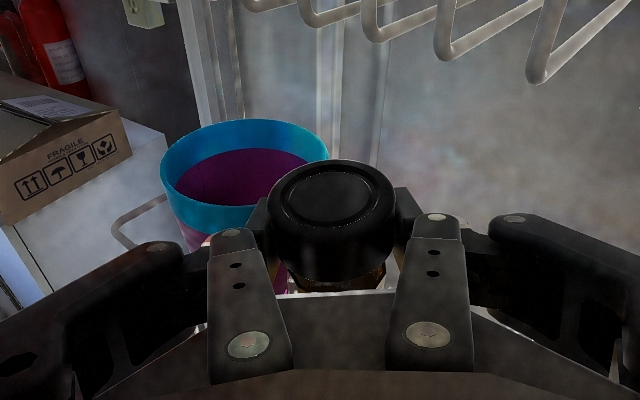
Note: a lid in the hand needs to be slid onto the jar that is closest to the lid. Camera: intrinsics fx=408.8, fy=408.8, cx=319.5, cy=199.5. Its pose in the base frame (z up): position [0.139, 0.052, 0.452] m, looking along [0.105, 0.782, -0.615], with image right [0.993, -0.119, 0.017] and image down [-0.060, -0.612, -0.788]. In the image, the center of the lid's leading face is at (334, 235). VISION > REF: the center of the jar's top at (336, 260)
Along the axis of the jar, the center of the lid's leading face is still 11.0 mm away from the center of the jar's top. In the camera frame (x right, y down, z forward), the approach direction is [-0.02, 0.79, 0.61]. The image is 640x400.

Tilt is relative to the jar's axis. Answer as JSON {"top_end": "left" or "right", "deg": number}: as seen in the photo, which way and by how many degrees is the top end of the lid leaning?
{"top_end": "left", "deg": 7.0}
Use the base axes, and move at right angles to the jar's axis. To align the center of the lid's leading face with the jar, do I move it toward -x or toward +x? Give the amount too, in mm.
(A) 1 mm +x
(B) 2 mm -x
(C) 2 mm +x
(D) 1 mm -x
A
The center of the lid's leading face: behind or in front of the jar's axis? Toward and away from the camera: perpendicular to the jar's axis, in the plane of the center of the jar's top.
Behind
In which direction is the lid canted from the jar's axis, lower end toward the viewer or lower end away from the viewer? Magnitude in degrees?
2.2° away
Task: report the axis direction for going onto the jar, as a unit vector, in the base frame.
[0.00, 0.00, -1.00]
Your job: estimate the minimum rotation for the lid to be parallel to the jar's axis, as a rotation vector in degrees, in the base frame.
[-1, 7, 0]
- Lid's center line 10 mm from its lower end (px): (332, 215)
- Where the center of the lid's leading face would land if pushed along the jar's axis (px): (333, 256)
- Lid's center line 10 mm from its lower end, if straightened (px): (335, 214)
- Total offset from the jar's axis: 2 mm
